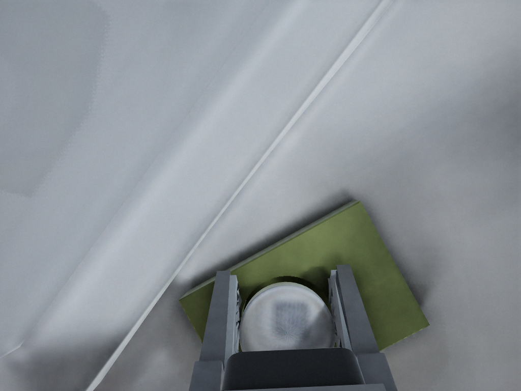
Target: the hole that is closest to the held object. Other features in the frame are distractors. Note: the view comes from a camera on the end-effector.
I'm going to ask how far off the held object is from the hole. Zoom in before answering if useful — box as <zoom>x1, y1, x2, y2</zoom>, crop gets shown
<zoom>200, 201, 390, 391</zoom>
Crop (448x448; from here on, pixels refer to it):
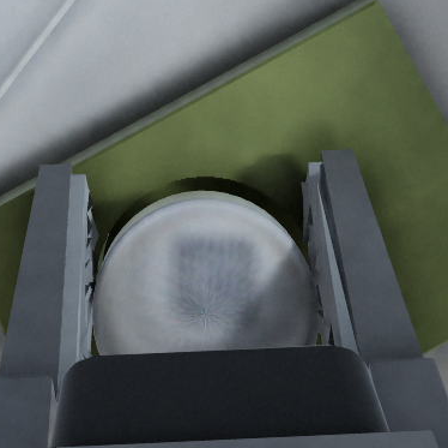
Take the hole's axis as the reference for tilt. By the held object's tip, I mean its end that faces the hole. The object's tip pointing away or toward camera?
away
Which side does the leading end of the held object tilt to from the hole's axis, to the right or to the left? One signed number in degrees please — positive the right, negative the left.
-2
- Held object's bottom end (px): (203, 298)
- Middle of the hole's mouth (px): (205, 287)
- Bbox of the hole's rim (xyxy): [96, 177, 317, 397]
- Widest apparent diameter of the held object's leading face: 219 px
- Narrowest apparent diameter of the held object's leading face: 212 px
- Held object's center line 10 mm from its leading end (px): (204, 309)
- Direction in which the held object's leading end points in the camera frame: [0.03, 0.11, 0.99]
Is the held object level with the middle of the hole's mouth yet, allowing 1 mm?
No
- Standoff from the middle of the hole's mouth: 7.1 mm
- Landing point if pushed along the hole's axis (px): (204, 285)
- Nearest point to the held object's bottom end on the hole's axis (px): (204, 300)
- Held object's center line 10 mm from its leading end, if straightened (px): (201, 319)
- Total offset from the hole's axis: 0.3 mm
